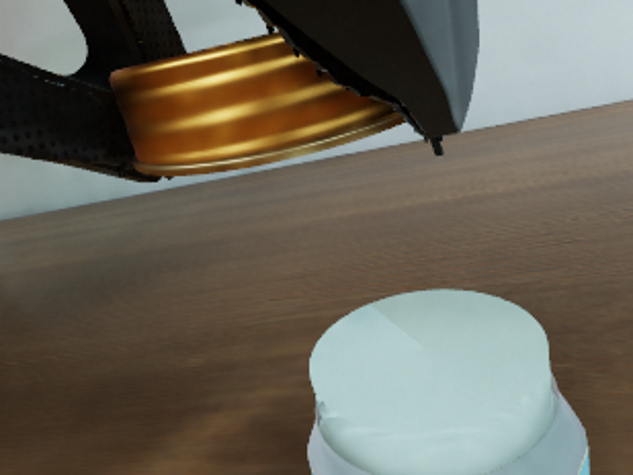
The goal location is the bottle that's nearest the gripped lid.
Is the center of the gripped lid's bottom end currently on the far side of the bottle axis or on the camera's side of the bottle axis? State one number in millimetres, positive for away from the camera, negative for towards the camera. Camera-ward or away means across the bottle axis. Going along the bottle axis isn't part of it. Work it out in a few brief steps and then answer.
Lower end at [286, 126], bottle at [422, 346]
Gap along the axis ≈ 34.9 mm
Pushed straight on, it lands at [339, 347]
Its miss has a component of 14.3 px away from the camera
Scale that way ≈ 3.67 px/mm
Offset = 14.3 / 3.67 = 3.9 mm
So: 3.9
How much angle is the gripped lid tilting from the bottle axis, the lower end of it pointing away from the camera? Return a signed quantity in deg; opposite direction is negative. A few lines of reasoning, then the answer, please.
If it were straight, the gripped lid would be seen about 81° from end-on
It's seen about 81° from end-on
Its upper end leans 81 - 81 = 0°
So: 0
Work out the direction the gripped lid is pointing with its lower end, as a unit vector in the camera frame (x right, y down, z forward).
[0.21, 0.90, 0.39]
